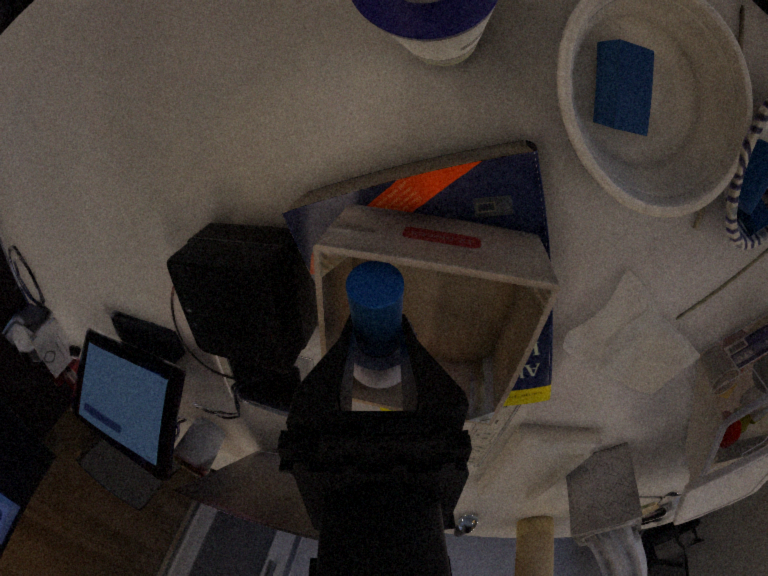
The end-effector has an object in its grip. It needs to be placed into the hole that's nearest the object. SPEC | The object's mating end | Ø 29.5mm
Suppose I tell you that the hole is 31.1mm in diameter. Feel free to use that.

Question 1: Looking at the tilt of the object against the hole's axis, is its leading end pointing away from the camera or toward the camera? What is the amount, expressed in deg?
2° away
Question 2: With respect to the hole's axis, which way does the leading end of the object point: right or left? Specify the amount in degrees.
0°
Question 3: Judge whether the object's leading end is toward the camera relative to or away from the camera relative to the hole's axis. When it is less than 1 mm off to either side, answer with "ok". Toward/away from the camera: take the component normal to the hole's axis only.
toward
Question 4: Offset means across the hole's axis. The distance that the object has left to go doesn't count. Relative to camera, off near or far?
Near
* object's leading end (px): (377, 335)
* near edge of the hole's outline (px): (380, 357)
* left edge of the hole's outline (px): (355, 338)
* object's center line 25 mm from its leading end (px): (376, 317)
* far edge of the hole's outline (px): (376, 316)
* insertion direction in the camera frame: [0.02, 0.58, 0.81]
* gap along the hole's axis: 4.3 mm
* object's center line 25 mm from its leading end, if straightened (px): (376, 316)
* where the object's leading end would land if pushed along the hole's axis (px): (378, 338)
